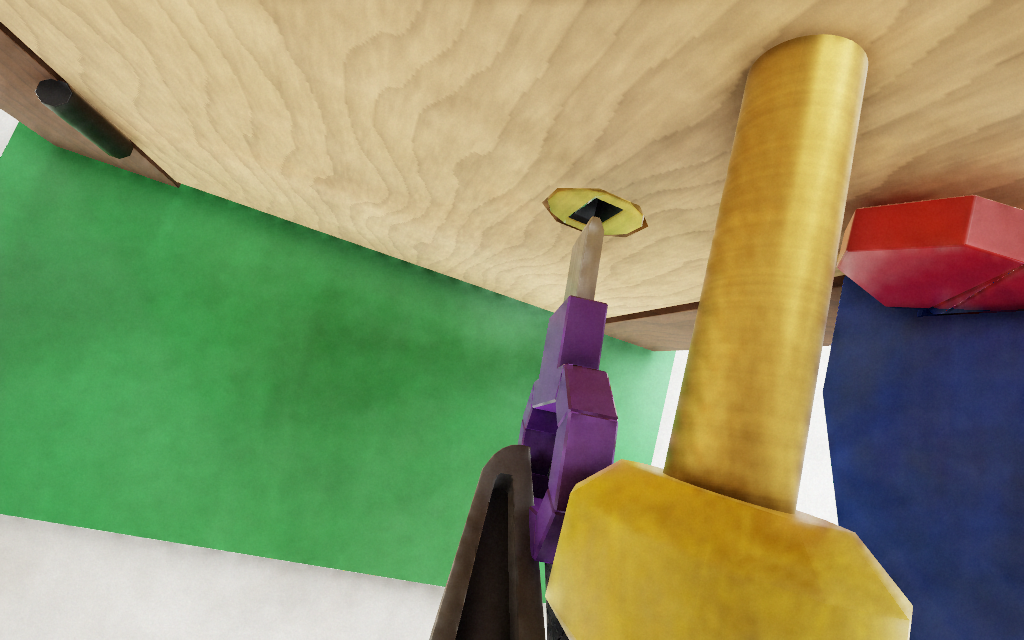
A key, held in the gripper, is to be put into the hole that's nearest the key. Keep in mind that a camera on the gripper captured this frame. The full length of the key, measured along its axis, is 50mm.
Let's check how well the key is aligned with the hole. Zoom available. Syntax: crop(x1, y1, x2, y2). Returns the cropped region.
crop(520, 120, 850, 450)
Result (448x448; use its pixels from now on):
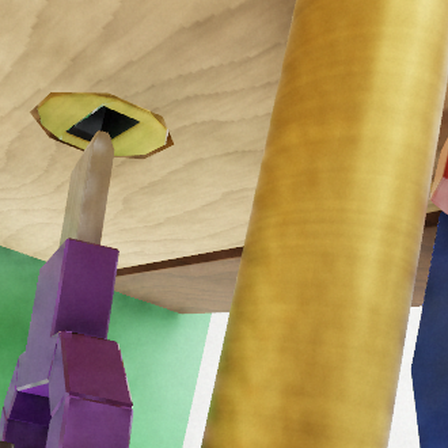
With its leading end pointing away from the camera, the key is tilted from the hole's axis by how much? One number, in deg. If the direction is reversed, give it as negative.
6
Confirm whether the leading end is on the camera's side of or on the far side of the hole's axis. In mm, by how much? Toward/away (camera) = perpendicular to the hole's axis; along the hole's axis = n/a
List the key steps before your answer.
Leading end at [94, 143], hole at [100, 127]
Gap along the axis ≈ 6.1 mm
Pushed straight in, it lands at [106, 99]
Its miss has a component of 27.9 px towards the camera
Scale that way ≈ 3.32 px/mm
Offset = 27.9 / 3.32 = 8.4 mm
Answer: camera's side, 8.4 mm
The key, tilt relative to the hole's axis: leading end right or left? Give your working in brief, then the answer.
Leading end at [94, 143]
30 mm back along its center line: [56, 383]
If it were straight, that would be at [30, 378]
The difference has a component of 25.7 px right
At about 8.78 px/mm, that's 25.7 / 8.78 = 2.9 mm
Its rear end leans asin(2.9 / 30) = 6° that way, so its leading end points left
Answer: left
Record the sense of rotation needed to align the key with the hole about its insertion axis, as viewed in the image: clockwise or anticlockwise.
clockwise
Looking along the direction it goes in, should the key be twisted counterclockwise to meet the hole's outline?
No.
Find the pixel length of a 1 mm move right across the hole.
7.2
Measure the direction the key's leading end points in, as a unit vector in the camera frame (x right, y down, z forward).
[0.19, -0.95, 0.26]
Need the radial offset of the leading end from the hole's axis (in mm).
8.4 mm
